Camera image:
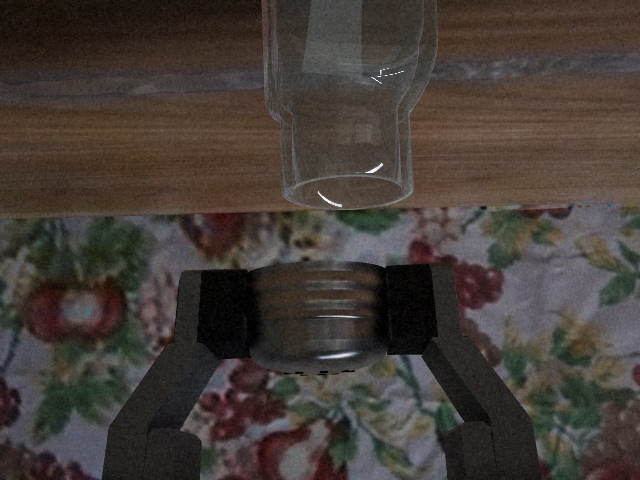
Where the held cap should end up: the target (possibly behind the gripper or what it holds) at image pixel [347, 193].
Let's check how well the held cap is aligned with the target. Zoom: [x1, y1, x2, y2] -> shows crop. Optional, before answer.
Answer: [110, 80, 480, 450]
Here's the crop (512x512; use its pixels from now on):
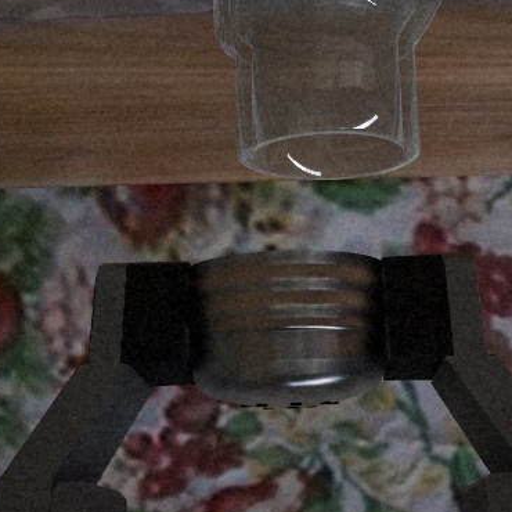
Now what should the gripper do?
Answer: Tilt the held cap's rear end 2.5° away from the viewer, pivoting on its leading end. Shift the held cap 7.6 mm to the right and 5.1 mm toward the viewer. Then push it straight on.
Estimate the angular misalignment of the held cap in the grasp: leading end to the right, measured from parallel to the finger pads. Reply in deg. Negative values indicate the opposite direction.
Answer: -0.6
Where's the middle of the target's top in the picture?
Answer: (328, 157)
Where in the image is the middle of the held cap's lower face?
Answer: (285, 270)
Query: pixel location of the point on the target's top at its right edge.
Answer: (420, 154)
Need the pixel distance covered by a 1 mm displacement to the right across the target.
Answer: 6.1
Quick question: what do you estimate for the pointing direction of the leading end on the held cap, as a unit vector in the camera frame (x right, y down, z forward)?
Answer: [-0.04, -0.97, 0.24]
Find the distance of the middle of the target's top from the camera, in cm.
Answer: 12.6 cm
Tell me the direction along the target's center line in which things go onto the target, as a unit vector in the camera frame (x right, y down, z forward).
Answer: [-0.02, -0.98, 0.20]
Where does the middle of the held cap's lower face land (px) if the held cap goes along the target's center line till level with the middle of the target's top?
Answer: (283, 166)
